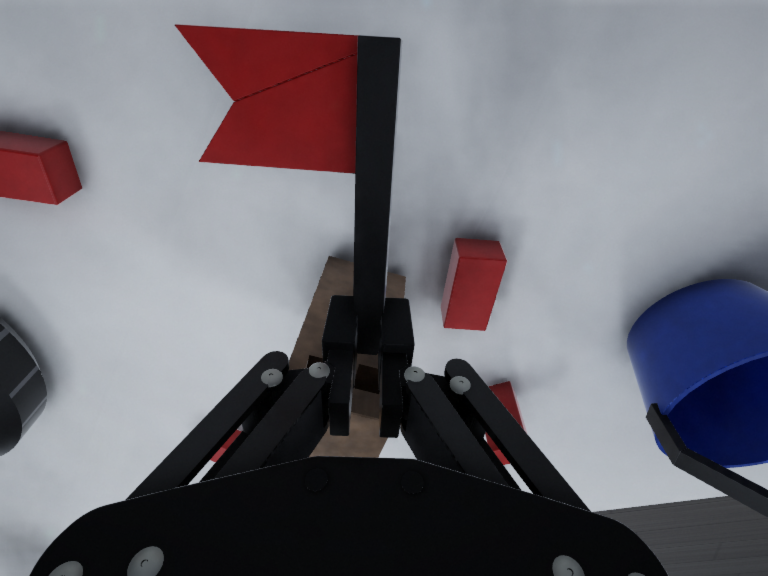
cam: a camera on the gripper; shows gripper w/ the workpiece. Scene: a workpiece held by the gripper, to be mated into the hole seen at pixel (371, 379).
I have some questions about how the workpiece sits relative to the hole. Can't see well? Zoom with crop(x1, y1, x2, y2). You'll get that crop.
crop(260, 240, 470, 450)
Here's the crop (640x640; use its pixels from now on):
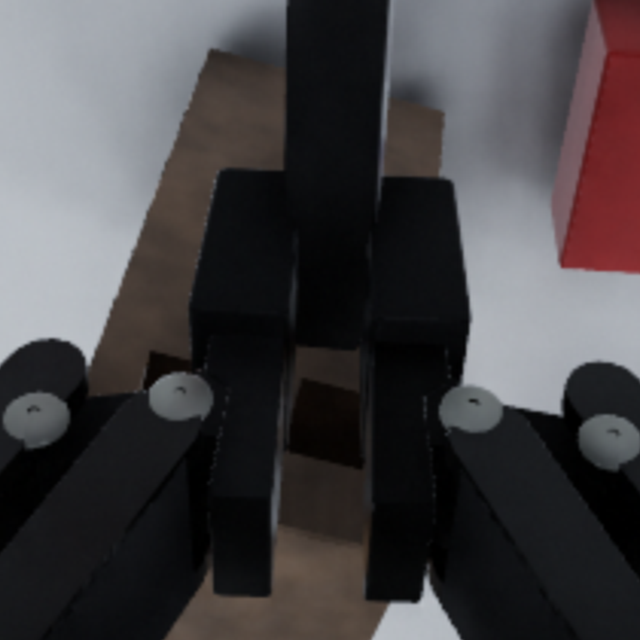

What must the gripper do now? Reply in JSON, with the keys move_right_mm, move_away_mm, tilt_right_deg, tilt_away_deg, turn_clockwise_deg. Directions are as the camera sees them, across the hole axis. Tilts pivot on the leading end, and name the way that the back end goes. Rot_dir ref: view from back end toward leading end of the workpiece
{"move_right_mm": 4.3, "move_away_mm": 6.7, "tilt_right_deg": 13, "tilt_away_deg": -4, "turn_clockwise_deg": 0}

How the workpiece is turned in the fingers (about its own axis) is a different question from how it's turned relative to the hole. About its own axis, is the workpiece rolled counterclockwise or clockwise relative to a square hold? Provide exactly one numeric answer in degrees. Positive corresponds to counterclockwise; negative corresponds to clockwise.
-5
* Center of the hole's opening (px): [339, 424]
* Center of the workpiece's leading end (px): [328, 331]
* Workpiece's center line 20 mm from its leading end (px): [336, 149]
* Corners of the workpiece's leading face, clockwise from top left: [299, 306], [365, 312], [359, 356], [289, 350]
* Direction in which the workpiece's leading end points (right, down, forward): [-0.05, 0.86, 0.51]
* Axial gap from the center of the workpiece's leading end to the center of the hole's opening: 19.4 mm
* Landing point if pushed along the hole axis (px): [284, 457]
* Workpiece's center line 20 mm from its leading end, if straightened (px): [384, 171]
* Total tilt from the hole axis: 14°
